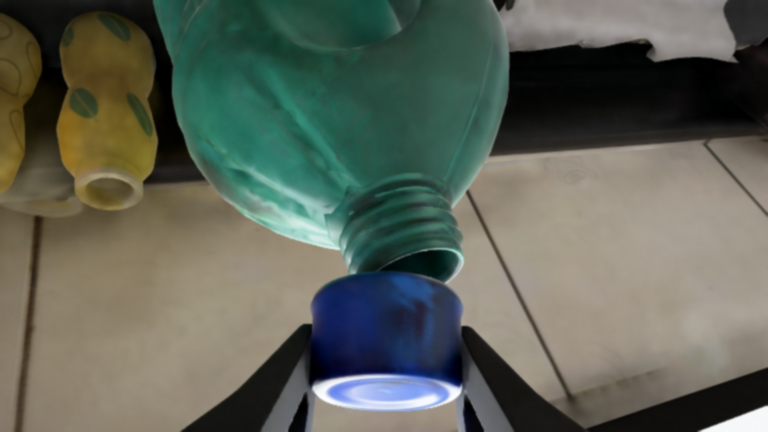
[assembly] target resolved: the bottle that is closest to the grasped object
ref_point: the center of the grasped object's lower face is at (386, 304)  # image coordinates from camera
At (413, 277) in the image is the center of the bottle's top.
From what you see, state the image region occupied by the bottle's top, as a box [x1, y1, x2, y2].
[361, 246, 465, 303]
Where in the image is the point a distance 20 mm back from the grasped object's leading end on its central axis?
(385, 394)
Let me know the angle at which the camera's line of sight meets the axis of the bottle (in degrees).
66°
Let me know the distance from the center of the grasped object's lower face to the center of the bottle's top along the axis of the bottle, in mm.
6.8 mm
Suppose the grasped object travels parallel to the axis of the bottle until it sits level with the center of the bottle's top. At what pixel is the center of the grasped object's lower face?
(378, 279)
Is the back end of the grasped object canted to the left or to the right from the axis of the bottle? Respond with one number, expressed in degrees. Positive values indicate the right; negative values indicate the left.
-17
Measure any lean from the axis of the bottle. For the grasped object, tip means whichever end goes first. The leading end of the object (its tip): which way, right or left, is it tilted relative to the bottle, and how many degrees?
Right, 17°
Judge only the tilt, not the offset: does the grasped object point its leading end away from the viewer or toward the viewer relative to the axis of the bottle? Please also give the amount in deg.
Away, 3°
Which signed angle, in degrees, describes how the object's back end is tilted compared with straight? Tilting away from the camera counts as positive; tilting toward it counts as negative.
-3°
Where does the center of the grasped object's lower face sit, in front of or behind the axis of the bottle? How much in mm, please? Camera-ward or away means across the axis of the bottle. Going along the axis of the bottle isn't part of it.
In front, 5.5 mm
